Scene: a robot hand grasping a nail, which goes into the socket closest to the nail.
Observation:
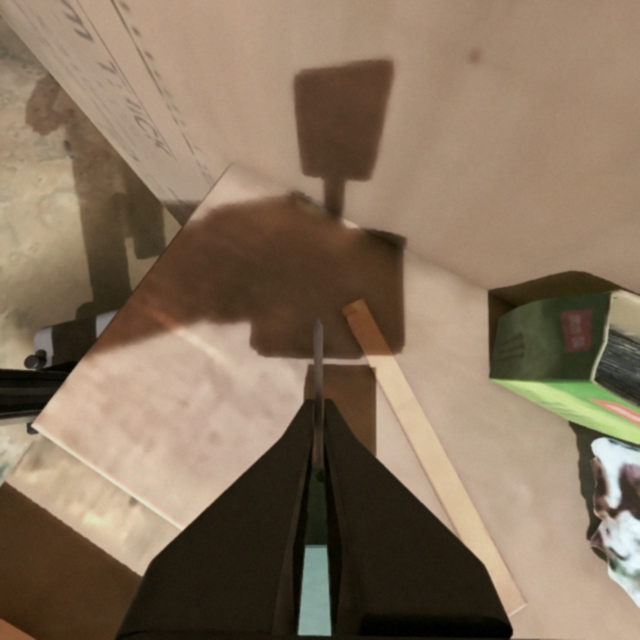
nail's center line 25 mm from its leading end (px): (318, 417)
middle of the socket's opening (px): (323, 476)
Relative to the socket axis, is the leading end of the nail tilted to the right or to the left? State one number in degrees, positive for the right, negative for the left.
+1
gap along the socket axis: 11.5 mm
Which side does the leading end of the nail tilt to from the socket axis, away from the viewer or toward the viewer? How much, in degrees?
8° away
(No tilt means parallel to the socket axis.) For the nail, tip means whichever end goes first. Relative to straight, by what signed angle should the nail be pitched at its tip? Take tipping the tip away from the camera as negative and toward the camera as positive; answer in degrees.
+8°
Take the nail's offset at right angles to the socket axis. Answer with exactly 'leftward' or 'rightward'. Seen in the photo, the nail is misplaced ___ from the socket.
leftward
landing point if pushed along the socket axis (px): (317, 486)
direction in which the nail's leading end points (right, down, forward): [0.00, 0.94, 0.35]
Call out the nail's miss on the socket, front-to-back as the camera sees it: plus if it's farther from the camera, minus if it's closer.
-5.7 mm
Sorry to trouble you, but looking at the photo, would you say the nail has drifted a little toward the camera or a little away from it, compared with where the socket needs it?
toward
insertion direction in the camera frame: [-0.02, 0.98, 0.22]
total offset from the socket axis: 6.3 mm
